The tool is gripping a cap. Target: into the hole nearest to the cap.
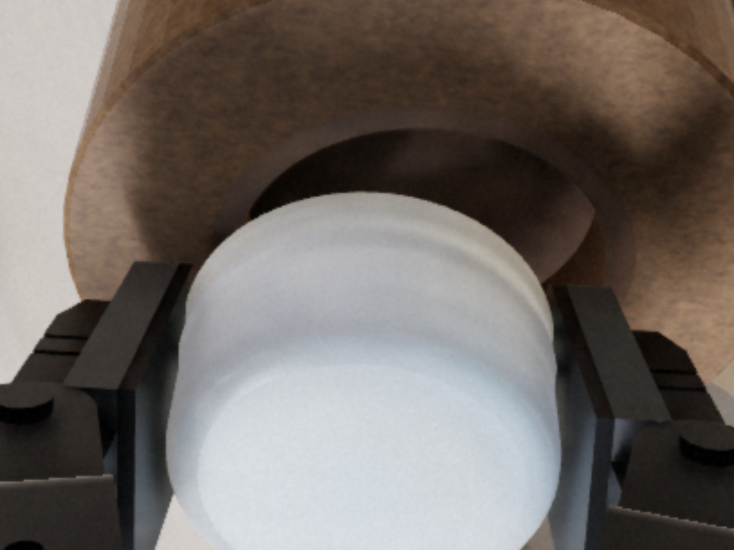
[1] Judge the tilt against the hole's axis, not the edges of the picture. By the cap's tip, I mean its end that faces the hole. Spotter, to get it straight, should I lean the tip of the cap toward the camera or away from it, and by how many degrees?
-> Toward the camera, 8°
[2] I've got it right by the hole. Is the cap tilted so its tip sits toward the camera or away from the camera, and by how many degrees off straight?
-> Tip away from the camera, 8°
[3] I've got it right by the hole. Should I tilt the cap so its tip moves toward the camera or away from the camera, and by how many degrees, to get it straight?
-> Tip toward the camera, 8°
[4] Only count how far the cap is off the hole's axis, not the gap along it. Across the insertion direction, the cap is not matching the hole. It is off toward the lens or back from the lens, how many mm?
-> Toward the lens, 1 mm.
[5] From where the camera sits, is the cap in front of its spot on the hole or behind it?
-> in front
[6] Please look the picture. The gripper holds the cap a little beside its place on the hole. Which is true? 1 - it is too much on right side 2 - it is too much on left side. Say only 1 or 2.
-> 2
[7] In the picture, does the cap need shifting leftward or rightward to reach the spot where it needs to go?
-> It needs shifting rightward.
